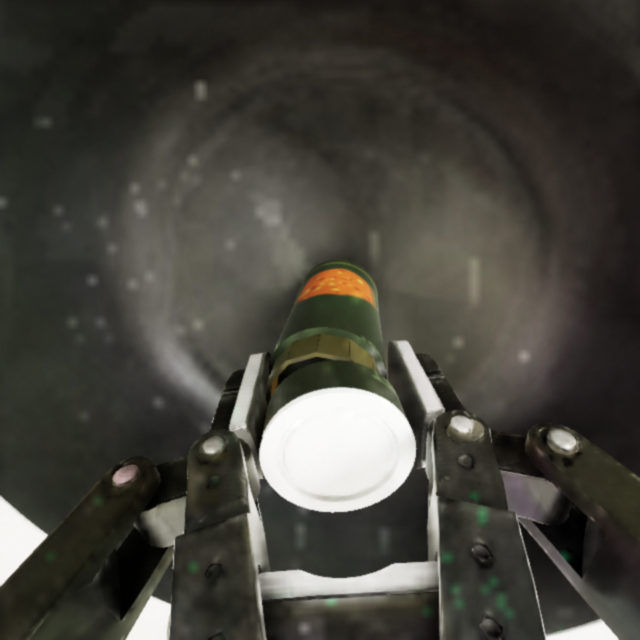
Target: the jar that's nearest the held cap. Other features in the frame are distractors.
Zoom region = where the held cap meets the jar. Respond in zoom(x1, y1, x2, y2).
zoom(200, 260, 450, 510)
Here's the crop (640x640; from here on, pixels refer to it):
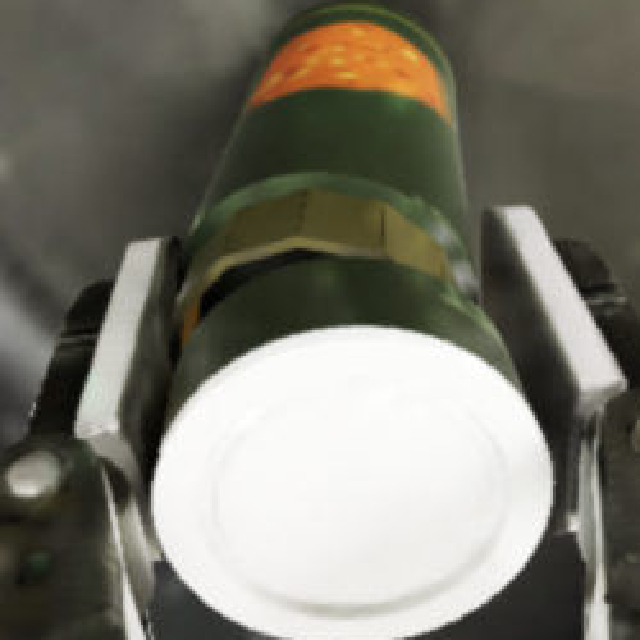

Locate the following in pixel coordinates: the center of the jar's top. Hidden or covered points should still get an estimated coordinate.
x=315, y=367

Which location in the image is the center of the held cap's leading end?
x=343, y=410

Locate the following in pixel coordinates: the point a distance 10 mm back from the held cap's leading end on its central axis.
x=350, y=472

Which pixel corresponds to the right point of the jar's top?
x=469, y=389

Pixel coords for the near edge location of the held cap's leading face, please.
x=362, y=256

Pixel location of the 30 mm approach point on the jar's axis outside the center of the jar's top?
x=280, y=596

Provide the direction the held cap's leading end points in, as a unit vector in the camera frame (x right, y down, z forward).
[-0.03, -0.37, 0.93]

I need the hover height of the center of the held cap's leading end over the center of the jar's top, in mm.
4.3 mm

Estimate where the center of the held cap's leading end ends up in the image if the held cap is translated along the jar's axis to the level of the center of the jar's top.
x=346, y=384

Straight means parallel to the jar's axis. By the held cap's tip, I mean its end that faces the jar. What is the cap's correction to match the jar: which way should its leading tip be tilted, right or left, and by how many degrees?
Right, 8 degrees

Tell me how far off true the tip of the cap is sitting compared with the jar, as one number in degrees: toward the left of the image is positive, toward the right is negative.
8°

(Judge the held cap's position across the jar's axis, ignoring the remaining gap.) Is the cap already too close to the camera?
No

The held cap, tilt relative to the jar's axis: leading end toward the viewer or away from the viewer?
away

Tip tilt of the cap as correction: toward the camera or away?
As correction, the tip should be tilted 6° toward the camera.

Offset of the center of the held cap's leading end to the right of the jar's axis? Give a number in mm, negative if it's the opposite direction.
+3.8

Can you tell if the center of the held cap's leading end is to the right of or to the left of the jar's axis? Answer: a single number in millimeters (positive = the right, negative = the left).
+3.8

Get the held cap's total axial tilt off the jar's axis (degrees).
10°
